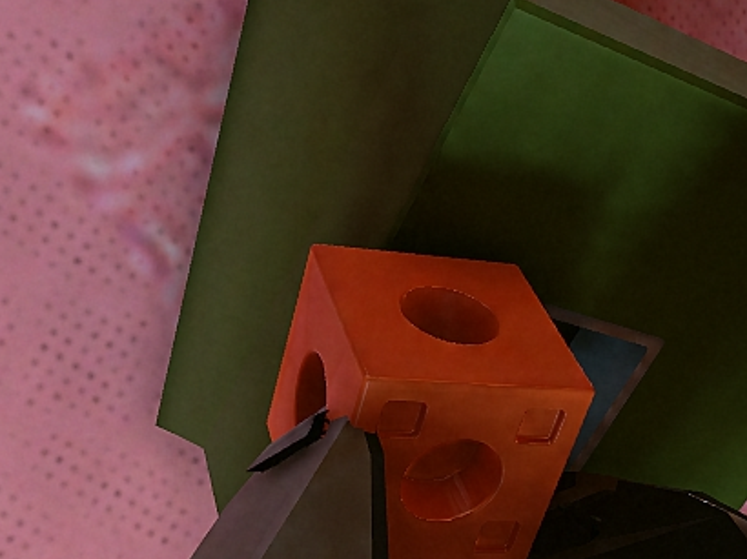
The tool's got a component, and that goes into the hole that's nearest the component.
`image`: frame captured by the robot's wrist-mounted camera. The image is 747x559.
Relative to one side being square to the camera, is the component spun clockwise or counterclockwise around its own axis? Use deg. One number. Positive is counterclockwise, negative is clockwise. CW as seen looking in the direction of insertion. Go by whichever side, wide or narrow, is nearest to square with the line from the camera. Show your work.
Across its leading end, its midline runs from [286, 336] to [487, 350]
Square to the camera, that would run from [292, 387] to [488, 300]
So it's rolled about 34° clockwise
So: -34
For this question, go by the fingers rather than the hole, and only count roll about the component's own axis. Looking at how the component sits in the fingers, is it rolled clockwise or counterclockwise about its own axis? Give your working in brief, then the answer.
Across its leading end, its midline runs from [286, 336] to [487, 350]
Square in the fingers, that would run from [293, 319] to [480, 366]
So it's rolled about 11° counterclockwise
So: counterclockwise
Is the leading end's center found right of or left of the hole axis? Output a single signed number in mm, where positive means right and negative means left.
-6.5
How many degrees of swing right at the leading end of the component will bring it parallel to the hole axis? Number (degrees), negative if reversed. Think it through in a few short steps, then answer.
Leading end at [390, 343]
10 mm back along its center line: [419, 409]
If it were straight, that would be at [418, 410]
The difference has a component of 1.1 px right
At about 11.54 px/mm, that's 1.1 / 11.54 = 0.1 mm
Its rear end leans asin(0.1 / 10) = 1° that way, so its leading end points left
So: +1
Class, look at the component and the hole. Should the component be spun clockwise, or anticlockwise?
clockwise
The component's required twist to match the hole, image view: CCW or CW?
CW
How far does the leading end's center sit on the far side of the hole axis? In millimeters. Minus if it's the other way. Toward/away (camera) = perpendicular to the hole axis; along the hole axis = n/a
-15.8
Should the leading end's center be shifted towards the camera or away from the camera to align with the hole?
away
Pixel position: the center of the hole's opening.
[497, 413]
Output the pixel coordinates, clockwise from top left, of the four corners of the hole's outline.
[450, 288], [649, 347], [536, 518], [342, 480]
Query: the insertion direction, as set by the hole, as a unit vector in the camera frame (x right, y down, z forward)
[-0.30, -0.60, 0.74]
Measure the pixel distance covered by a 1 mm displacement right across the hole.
9.8
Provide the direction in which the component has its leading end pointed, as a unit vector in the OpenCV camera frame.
[-0.30, -0.59, 0.75]
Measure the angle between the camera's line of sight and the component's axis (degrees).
38 degrees
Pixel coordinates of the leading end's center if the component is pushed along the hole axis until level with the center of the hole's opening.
[384, 330]
